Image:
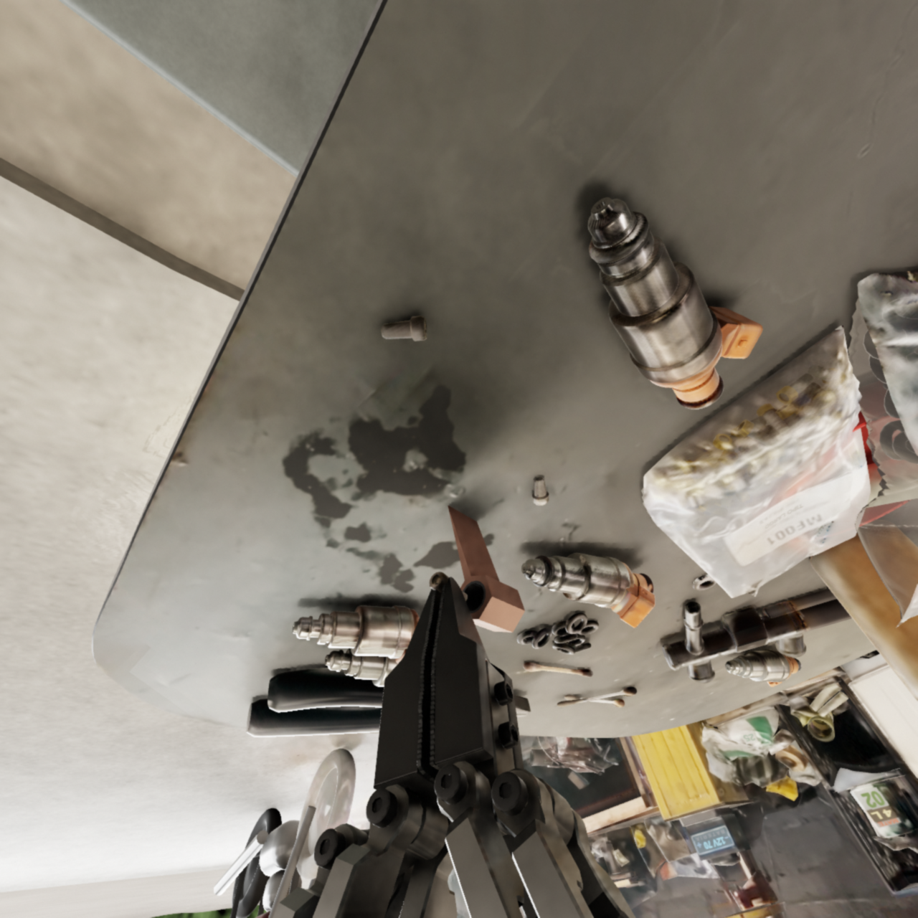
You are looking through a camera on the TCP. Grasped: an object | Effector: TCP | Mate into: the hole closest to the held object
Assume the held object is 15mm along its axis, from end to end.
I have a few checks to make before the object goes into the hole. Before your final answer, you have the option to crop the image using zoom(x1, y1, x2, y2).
zoom(410, 550, 510, 650)
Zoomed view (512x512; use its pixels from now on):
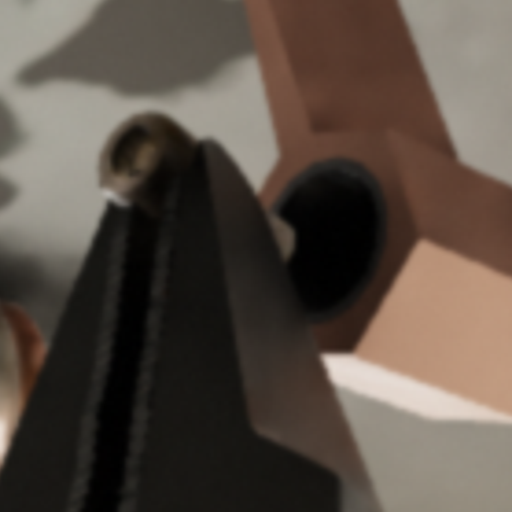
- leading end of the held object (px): (278, 252)
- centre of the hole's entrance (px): (321, 240)
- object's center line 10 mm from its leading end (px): (182, 186)
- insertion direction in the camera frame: [0.66, 0.45, 0.60]
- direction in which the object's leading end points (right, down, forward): [0.62, 0.58, 0.53]
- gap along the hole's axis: 2 mm
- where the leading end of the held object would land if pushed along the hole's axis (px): (302, 262)
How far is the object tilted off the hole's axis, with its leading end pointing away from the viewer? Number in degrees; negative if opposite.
-2
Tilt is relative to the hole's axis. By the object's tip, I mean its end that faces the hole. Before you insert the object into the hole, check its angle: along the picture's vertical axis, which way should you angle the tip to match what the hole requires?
Up
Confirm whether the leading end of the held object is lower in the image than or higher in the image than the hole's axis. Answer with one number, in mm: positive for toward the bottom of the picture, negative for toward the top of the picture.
2
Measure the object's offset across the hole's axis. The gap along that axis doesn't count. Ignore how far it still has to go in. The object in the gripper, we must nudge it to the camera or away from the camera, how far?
To the camera, 1 mm.
